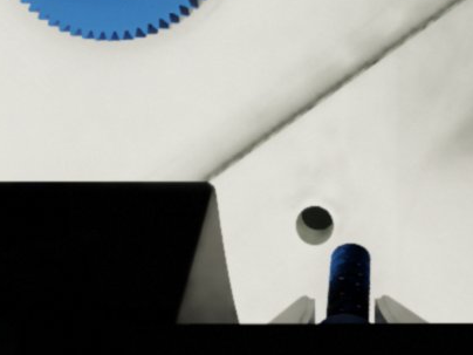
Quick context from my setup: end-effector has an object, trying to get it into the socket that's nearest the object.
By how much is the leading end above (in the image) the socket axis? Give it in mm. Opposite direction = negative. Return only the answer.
-0.1

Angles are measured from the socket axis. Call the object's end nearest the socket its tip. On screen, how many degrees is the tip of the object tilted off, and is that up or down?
28°, up

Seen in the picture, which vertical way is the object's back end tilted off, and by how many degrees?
Down, 28°
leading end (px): [350, 257]
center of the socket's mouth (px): [314, 225]
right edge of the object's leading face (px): [370, 257]
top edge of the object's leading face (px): [350, 241]

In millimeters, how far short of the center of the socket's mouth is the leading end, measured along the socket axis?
Unclear when looking along the axis: roughly 12 to 34 mm. A look from the side would settle it.
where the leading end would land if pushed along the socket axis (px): [353, 226]
